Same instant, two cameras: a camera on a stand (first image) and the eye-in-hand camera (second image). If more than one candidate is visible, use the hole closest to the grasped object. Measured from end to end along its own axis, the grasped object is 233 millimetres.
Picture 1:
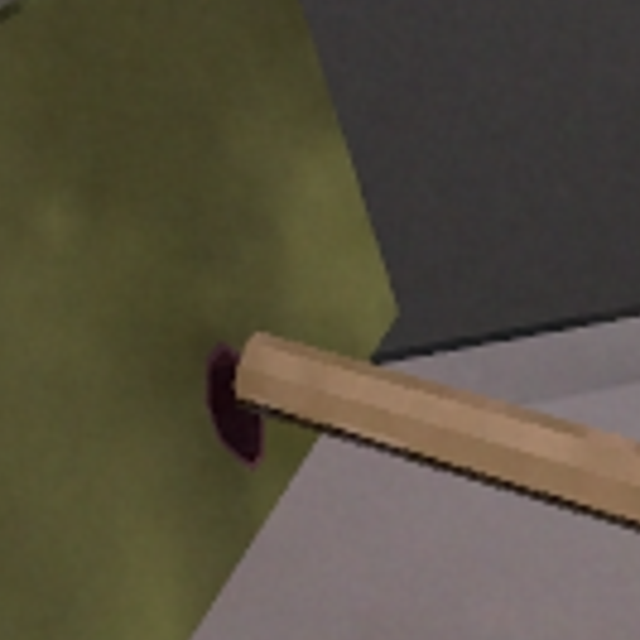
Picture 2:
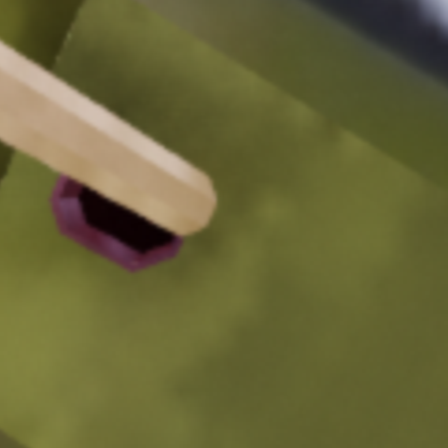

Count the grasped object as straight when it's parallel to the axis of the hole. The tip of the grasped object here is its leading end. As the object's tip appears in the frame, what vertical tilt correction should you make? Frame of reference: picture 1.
Tip tilted down
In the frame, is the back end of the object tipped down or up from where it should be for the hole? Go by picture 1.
down
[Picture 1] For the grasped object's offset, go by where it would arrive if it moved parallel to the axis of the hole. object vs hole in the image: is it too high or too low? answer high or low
high
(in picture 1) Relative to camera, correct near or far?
Far
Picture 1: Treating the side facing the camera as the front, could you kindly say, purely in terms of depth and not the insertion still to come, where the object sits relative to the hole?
In front of it
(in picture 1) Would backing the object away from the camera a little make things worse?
No
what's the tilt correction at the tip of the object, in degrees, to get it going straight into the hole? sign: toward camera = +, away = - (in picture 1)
-7.7°
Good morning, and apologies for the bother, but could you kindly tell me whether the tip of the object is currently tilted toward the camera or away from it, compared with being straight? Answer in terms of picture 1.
Toward
